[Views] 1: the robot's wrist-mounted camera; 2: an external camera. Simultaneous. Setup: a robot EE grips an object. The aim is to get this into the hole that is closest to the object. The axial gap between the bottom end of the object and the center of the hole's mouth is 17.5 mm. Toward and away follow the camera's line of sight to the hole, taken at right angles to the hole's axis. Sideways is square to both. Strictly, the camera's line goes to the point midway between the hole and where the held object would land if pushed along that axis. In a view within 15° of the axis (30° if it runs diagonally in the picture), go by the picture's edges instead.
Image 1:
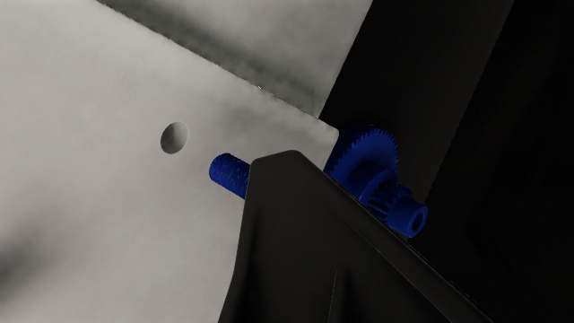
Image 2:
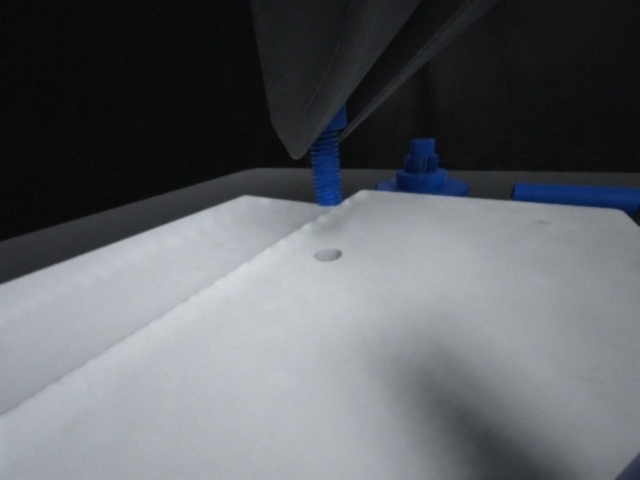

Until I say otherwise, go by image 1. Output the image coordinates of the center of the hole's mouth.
[175, 138]
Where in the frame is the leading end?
[220, 166]
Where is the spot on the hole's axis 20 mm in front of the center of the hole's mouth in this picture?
[224, 165]
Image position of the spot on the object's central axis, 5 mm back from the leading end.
[234, 174]
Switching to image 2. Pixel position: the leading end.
[328, 202]
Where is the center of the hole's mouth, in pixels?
[327, 254]
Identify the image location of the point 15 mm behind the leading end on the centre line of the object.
[324, 150]
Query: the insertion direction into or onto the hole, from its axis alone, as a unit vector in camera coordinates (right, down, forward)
[0.09, 0.89, 0.44]
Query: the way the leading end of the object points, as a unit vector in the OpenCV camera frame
[0.09, 0.89, 0.45]
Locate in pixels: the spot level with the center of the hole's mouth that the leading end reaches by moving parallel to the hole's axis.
[332, 252]
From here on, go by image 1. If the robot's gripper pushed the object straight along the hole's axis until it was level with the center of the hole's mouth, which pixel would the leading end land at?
[177, 142]
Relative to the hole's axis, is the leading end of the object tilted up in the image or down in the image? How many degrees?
0°
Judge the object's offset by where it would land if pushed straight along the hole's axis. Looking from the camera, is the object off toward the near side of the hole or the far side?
Far side
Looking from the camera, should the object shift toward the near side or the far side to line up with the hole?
Near side
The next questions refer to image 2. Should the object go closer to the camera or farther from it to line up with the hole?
Closer
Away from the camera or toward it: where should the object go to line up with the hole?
Toward it
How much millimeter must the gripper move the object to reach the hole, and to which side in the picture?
1.7 mm to the left
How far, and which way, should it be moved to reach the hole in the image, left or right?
1.7 mm left
